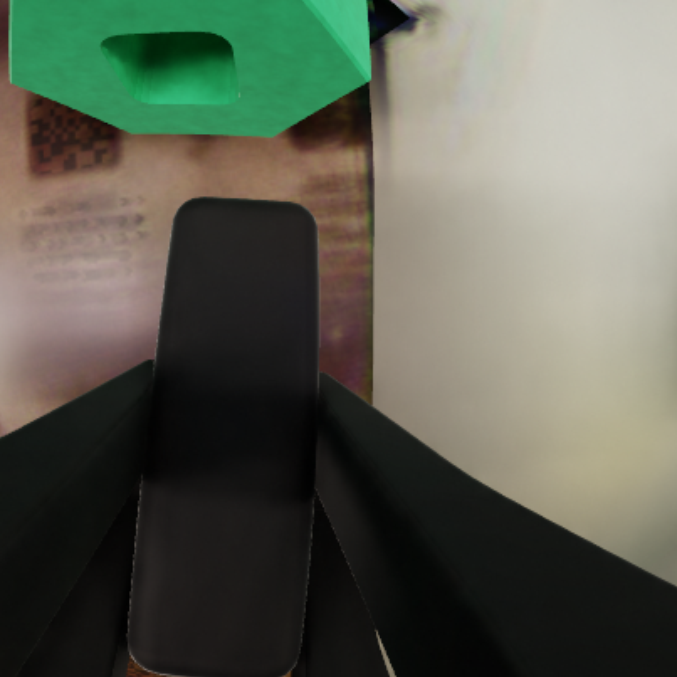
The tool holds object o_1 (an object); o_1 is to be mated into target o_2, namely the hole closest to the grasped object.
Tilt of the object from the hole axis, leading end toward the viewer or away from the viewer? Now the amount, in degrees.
Away, 19 degrees
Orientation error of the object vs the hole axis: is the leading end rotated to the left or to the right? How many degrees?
Right, 1 degree
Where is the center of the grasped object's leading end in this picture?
(244, 231)
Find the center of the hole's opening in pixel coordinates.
(175, 72)
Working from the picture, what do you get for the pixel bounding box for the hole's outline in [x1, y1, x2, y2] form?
[91, 31, 242, 105]
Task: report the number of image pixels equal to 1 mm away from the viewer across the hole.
3.0
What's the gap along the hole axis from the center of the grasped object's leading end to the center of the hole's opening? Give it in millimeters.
25.0 mm
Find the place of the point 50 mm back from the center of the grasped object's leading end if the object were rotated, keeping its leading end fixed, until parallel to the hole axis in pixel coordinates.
(213, 557)
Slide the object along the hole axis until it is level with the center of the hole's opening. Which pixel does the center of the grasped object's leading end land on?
(255, 78)
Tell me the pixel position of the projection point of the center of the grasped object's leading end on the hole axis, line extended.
(156, 223)
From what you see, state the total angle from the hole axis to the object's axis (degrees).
19 degrees
